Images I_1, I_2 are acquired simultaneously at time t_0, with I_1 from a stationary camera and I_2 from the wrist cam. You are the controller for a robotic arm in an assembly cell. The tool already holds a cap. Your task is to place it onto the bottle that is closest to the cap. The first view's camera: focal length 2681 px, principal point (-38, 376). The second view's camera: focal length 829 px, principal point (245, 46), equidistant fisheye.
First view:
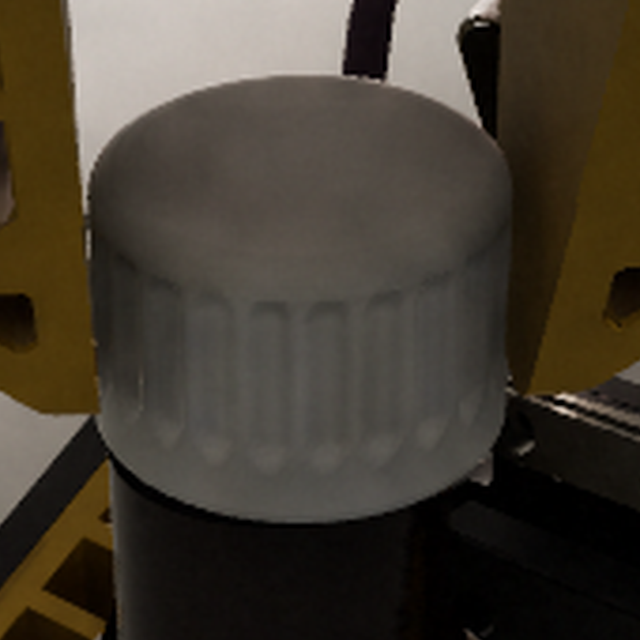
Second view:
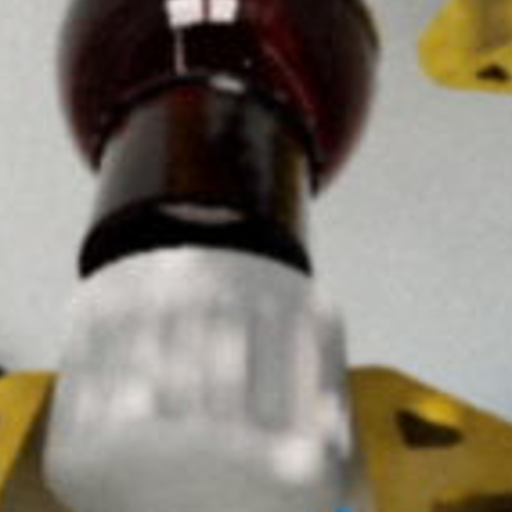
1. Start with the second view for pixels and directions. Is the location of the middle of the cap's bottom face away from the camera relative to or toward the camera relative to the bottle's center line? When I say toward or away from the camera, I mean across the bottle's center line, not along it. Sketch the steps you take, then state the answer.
The second view: leading end at (206, 331), bottle at (194, 279)
The first view: leading end at (298, 401), bottle at (277, 437)
Let g be the gap along the axis, d the offset away from the second view's camera, and s the offset to the right in the second view
s ≈ 1.8 mm
In the second view it looks 5.6 mm out along the axis: 0.75 g + 0.66 d - 0.01 s = 5.6
In the first view it looks 2.6 mm out along the axis: 0.86 g - 0.5 d - 0.04 s = 2.6
Solving: g = 4.9 mm, d = 3.0 mm
Answer: away
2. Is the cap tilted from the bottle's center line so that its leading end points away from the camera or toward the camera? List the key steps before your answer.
Leading end at (206, 331)
20 mm back along its center line: (195, 504)
If it were straight, that would be at (192, 497)
The difference has a component of 8.3 px away from the camera
At about 4.51 px/mm, that's 8.3 / 4.51 = 1.8 mm
Its rear end leans asin(1.8 / 20) = 5° that way, so its leading end points toward the camera
Answer: toward
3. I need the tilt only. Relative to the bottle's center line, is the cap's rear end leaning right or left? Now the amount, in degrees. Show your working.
Leading end at (206, 331)
20 mm back along its center line: (195, 504)
If it were straight, that would be at (192, 497)
The difference has a component of 4.1 px right
At about 10.84 px/mm, that's 4.1 / 10.84 = 0.4 mm
Its rear end leans asin(0.4 / 20) = 1° that way, so its leading end points left
Answer: right, 1°
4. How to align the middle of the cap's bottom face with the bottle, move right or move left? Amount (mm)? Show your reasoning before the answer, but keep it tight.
Leading end at (206, 331), bottle at (194, 279)
Gap along the axis ≈ 4.8 mm
Pushed straight on, it lands at (209, 298)
Its miss has a component of 16.1 px right
Scale that way ≈ 9.12 px/mm
Offset = 16.1 / 9.12 = 1.8 mm
Answer: left, 1.8 mm
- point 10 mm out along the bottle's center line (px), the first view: (275, 319)
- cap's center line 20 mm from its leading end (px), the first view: (297, 162)
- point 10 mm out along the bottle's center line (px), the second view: (187, 352)
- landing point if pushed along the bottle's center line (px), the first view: (299, 457)
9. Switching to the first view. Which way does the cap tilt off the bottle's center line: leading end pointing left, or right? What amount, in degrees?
left, 1°
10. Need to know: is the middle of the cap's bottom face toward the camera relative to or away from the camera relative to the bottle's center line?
toward
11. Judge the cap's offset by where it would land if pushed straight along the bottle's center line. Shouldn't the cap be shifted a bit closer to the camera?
No
